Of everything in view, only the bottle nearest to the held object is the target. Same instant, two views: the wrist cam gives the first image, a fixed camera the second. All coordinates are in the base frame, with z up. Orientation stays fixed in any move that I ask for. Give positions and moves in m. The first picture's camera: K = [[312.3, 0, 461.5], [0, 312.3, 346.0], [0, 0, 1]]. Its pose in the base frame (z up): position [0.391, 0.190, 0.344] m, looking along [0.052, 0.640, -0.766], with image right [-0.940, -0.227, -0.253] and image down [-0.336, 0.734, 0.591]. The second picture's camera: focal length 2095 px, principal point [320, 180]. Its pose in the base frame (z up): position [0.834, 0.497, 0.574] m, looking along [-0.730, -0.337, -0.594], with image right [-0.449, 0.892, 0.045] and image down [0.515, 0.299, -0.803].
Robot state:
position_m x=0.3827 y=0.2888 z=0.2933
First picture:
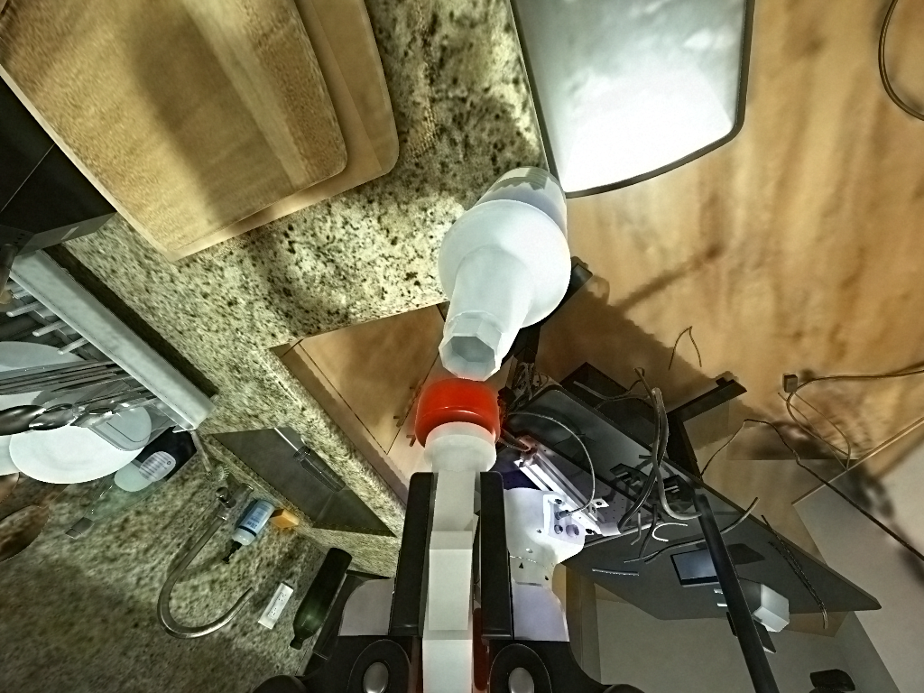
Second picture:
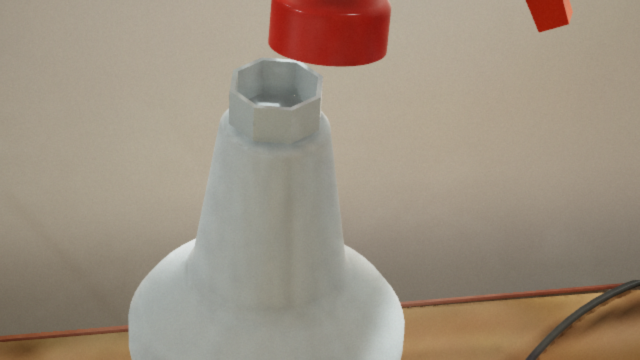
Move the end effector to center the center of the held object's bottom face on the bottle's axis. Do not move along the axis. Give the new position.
x=0.3855 y=0.2749 z=0.2933
